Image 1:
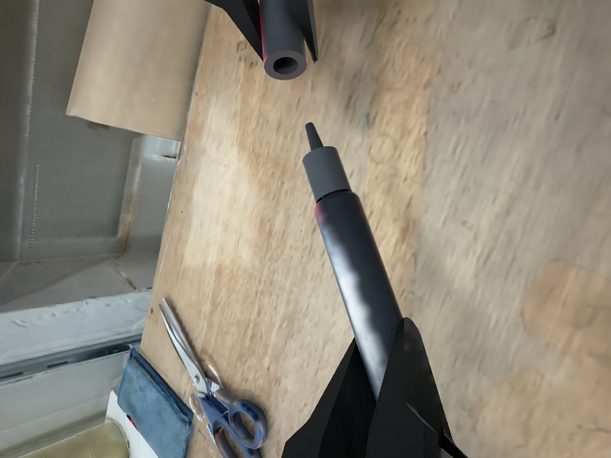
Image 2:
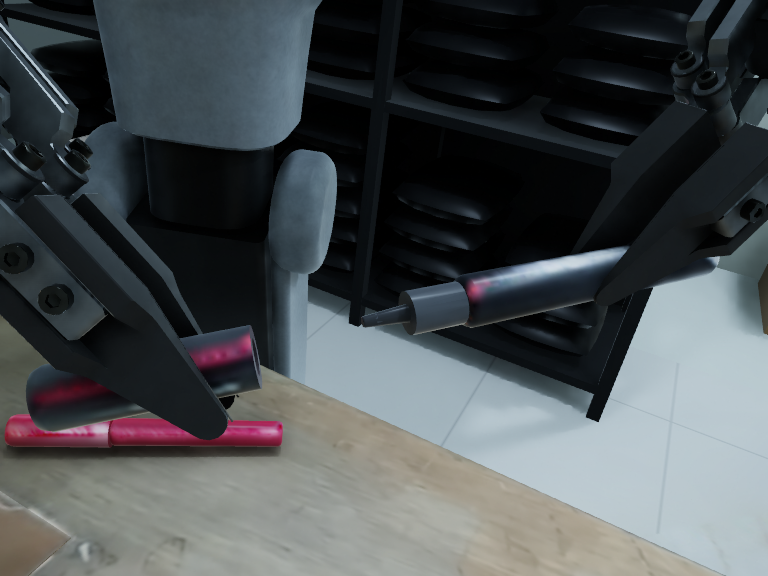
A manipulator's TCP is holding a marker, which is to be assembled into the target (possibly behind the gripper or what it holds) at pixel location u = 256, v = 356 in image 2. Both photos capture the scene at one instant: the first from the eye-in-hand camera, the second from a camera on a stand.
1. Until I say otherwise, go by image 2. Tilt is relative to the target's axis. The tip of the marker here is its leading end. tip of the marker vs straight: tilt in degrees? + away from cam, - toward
-11.0°

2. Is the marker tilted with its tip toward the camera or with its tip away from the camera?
It's tilted 11.0° with its tip toward the camera.

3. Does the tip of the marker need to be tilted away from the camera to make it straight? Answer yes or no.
yes

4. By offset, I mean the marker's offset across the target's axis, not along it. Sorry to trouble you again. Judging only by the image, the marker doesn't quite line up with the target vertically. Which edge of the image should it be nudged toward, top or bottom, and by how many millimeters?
Bottom, 3 mm

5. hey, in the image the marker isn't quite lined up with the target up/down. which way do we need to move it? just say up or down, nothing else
down

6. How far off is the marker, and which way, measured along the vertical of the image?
3 mm toward the top

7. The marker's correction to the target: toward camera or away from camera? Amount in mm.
Toward camera, 6 mm.
